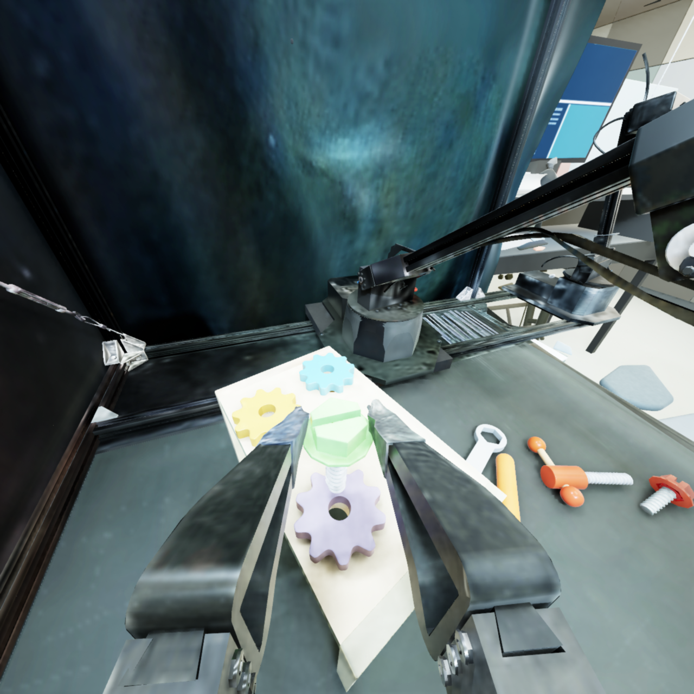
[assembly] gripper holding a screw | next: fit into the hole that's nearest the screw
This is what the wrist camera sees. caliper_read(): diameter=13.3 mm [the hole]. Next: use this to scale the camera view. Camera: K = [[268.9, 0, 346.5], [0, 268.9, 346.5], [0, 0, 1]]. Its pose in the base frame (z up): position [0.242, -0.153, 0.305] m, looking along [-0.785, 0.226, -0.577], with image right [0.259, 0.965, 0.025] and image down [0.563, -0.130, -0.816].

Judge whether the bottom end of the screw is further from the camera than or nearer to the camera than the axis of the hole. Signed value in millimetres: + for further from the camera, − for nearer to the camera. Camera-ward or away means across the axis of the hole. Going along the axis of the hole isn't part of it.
+9

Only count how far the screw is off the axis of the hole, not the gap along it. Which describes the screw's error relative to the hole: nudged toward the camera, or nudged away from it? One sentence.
It's nudged away from the camera.

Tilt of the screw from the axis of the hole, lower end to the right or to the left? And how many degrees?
Left, 1 degree

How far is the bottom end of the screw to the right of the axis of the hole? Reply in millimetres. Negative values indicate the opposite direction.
-2

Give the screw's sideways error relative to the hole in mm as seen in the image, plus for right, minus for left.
-2 mm

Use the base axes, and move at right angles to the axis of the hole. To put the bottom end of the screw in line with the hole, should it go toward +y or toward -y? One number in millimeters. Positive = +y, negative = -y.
0

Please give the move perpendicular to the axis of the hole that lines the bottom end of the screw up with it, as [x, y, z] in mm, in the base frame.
[9.2, -0.4, 0.0]

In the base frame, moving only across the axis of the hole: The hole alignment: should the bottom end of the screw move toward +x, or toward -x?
+x

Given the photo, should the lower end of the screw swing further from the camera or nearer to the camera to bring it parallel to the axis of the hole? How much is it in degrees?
0 degrees

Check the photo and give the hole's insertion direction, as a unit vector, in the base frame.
[0.00, 0.00, -1.00]

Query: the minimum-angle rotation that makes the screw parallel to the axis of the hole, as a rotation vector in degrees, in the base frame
[1, -1, 0]
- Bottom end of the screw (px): (336,484)
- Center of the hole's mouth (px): (339,507)
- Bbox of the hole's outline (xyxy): [328, 495, 350, 520]
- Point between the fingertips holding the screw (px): (337,408)
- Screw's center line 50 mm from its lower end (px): (339,431)
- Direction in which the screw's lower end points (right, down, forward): [-0.05, 0.81, 0.58]
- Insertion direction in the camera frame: [-0.02, 0.82, 0.58]
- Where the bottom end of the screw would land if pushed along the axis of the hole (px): (336,492)
